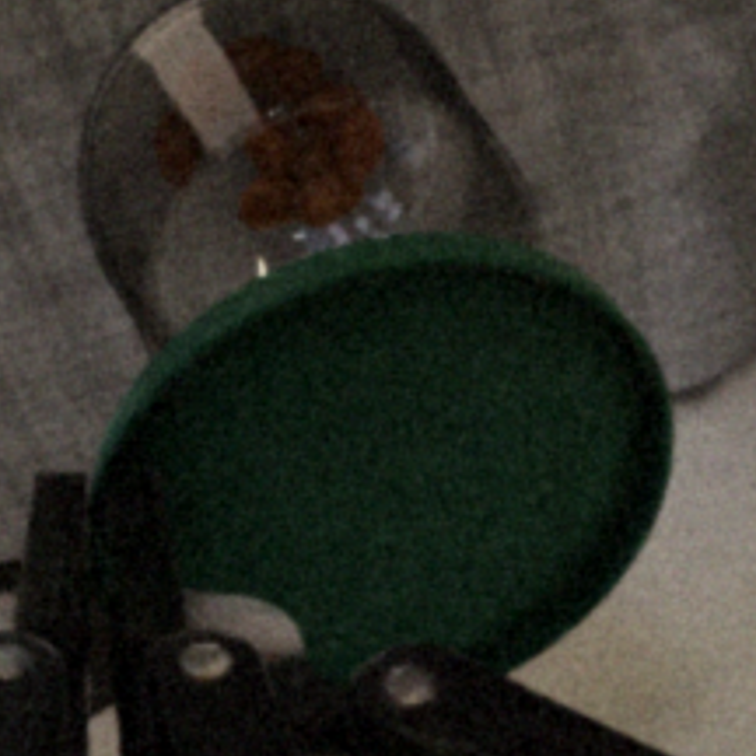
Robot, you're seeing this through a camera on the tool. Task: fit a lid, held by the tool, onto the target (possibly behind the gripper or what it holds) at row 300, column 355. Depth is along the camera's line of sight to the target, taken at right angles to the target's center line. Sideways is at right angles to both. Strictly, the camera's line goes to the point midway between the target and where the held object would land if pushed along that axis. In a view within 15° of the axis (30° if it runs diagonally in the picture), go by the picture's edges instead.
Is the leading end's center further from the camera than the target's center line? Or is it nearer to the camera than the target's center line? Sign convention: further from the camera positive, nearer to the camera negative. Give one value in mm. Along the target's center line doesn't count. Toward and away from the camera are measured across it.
16.9
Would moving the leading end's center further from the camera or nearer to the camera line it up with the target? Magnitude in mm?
nearer, 16.9 mm
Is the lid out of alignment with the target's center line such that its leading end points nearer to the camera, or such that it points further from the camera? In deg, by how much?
nearer, 4°
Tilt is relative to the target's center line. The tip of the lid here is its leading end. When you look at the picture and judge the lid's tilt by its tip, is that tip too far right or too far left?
The tip is too far right.
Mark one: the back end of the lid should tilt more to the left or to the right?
right
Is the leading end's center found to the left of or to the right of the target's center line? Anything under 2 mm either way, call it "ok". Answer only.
left
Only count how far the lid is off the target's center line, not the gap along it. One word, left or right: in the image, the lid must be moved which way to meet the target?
right
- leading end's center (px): (388, 498)
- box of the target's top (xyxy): [143, 91, 548, 476]
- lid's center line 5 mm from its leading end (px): (396, 520)
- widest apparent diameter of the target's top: 420 px
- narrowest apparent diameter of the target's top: 372 px
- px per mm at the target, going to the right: 6.1
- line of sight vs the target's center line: 28°
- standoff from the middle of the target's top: 28.8 mm
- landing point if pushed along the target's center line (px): (345, 402)
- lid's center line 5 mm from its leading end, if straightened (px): (397, 518)
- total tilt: 5°
